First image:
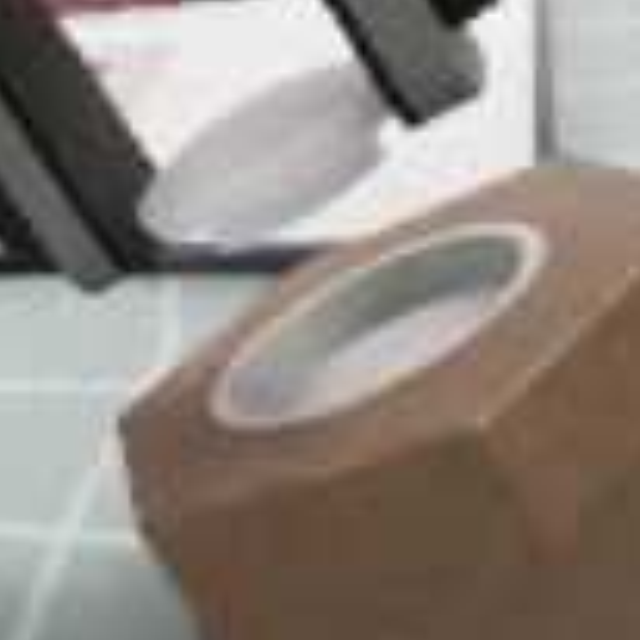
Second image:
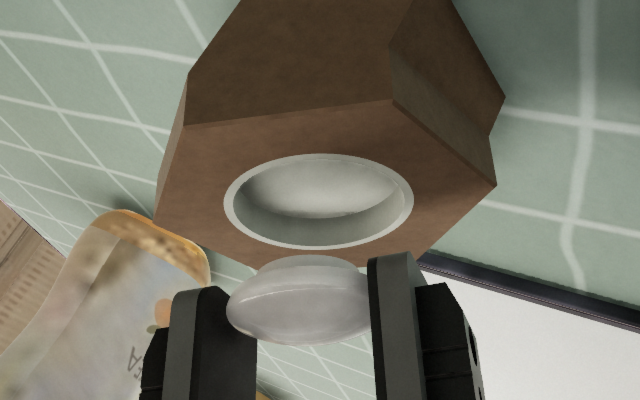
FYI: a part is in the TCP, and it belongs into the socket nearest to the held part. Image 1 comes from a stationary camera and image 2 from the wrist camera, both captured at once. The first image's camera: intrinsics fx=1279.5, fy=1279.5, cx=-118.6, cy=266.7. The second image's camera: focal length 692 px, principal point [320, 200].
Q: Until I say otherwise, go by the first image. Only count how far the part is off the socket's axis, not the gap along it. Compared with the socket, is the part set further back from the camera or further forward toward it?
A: Further forward

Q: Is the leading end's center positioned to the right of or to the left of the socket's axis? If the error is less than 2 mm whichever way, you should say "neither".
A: neither

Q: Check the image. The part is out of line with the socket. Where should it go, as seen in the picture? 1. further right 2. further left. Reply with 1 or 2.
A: 2

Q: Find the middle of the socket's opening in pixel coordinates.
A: [366, 322]

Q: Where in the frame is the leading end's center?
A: [299, 198]

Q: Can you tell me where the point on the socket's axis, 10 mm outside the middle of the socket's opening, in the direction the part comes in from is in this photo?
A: [317, 244]

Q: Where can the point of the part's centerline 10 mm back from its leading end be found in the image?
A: [247, 117]

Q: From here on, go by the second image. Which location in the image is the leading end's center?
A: [308, 277]

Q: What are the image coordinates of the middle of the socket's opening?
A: [318, 207]

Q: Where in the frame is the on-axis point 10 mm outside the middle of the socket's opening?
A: [320, 252]

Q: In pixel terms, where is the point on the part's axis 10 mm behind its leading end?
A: [309, 329]

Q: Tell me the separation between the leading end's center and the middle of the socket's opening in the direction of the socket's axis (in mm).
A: 15.9

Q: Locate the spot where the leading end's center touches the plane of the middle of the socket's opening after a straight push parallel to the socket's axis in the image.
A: [306, 203]

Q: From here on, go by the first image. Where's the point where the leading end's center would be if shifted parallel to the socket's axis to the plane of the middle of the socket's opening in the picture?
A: [379, 325]
